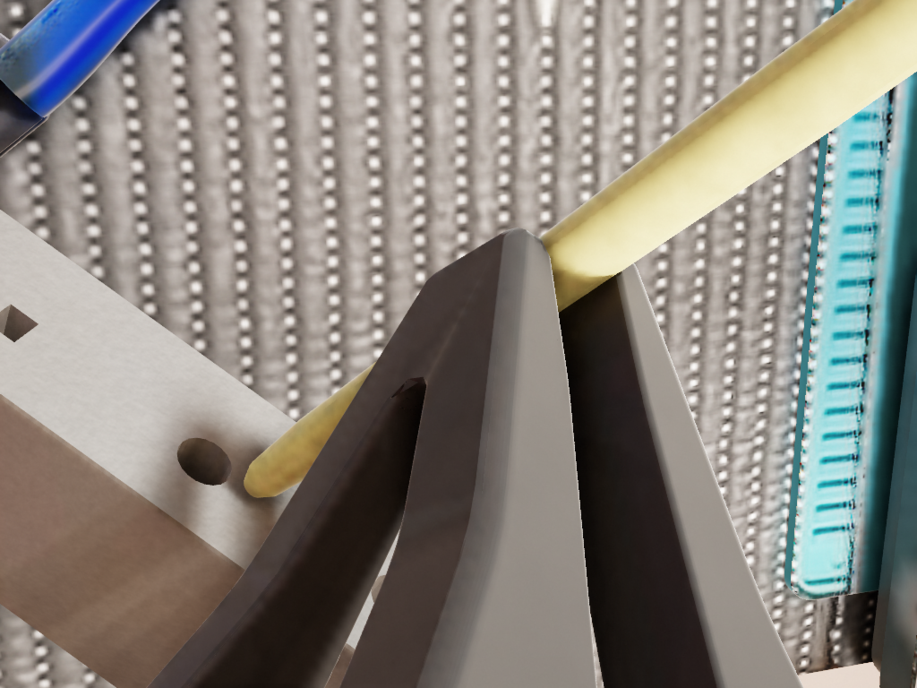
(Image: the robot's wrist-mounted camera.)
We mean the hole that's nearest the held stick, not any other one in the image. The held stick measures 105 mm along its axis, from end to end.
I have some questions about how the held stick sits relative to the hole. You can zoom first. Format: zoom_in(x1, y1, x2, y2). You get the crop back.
zoom_in(130, 340, 390, 600)
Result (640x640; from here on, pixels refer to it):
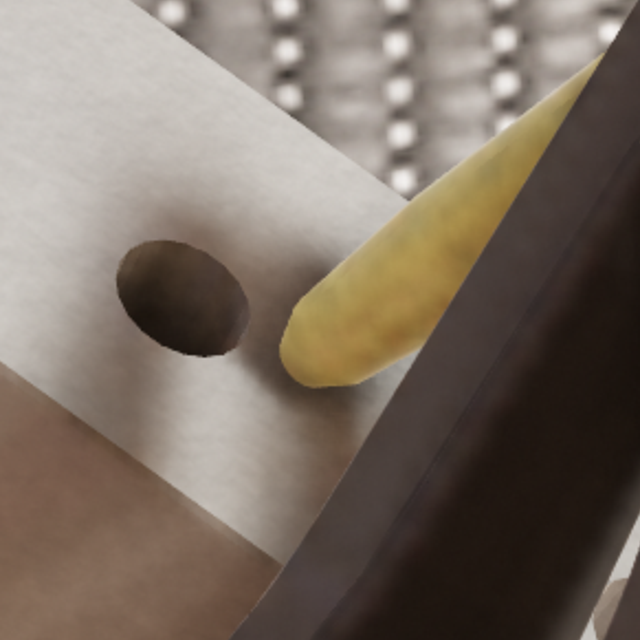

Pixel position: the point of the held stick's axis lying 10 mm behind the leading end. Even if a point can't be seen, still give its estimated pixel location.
[399, 291]

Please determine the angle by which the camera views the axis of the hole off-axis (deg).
37

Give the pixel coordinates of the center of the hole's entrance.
[183, 297]

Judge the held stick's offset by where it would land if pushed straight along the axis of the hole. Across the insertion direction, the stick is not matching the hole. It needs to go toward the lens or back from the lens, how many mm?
Back from the lens, 1.2 mm.

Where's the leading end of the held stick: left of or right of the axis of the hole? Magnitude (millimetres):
6.9 mm right

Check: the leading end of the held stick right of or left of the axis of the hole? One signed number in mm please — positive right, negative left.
6.9

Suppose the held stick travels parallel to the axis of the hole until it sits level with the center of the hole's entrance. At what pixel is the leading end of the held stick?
[295, 376]

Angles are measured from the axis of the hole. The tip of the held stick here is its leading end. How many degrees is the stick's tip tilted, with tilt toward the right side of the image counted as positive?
-13°

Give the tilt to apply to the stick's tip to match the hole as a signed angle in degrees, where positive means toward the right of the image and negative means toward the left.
+13°

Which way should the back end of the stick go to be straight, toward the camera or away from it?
Away from the camera, by 7°.

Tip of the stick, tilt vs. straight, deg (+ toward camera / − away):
-7°

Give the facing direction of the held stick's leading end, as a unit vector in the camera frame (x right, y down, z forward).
[-0.59, 0.42, 0.69]

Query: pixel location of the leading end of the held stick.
[305, 359]

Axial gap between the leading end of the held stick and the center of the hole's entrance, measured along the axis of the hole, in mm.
1.6 mm
